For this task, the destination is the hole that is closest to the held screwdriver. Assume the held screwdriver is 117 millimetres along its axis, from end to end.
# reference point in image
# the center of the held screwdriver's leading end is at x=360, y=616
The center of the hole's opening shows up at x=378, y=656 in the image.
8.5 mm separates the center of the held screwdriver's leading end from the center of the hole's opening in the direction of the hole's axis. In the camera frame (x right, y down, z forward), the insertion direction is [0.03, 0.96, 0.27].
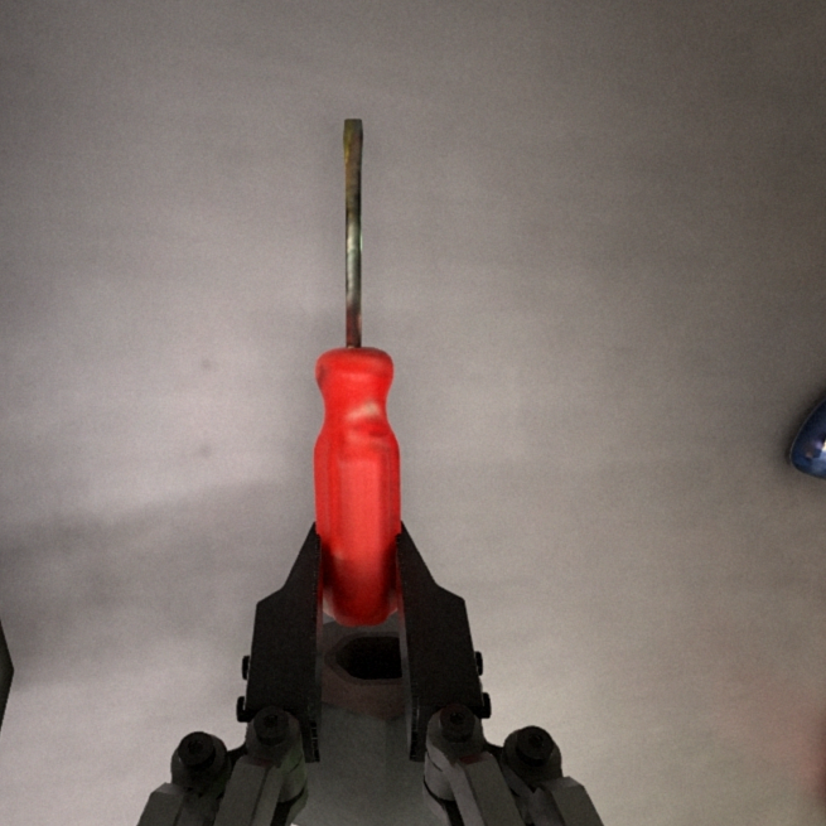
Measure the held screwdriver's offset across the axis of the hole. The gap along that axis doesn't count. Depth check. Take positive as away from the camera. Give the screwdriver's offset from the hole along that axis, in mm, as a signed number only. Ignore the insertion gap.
+5.6
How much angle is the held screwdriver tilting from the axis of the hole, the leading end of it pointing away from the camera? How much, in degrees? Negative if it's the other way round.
-0.1
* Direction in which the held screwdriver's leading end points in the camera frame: [0.03, 0.96, 0.27]
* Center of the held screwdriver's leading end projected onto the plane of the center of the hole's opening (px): x=361, y=645
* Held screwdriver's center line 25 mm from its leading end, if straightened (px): x=358, y=524
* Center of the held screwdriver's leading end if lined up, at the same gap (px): x=377, y=626
